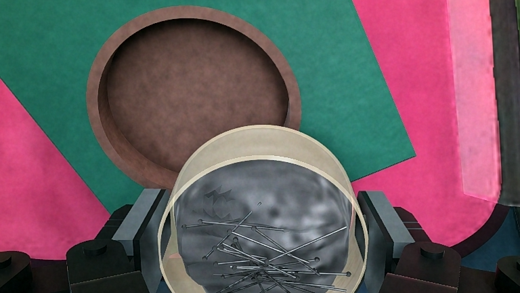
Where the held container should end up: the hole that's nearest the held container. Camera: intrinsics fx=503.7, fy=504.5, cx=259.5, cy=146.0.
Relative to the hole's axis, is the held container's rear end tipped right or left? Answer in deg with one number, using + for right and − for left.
-1
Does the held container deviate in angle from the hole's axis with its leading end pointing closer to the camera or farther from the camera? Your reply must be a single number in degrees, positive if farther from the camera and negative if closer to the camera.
8
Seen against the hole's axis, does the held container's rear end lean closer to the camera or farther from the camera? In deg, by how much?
closer, 8°
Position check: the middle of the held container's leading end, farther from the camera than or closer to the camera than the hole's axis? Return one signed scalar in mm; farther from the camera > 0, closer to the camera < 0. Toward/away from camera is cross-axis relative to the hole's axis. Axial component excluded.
25.1
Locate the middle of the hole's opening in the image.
(194,113)
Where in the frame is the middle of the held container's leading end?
(263,210)
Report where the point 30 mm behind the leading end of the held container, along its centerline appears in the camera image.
(262,264)
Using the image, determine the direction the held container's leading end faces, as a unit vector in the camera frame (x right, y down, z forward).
[0.01, -0.36, 0.93]
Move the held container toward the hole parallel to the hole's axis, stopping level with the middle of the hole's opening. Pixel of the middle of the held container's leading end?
(263,189)
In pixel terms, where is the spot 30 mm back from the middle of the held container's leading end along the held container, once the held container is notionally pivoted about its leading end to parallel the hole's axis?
(262,277)
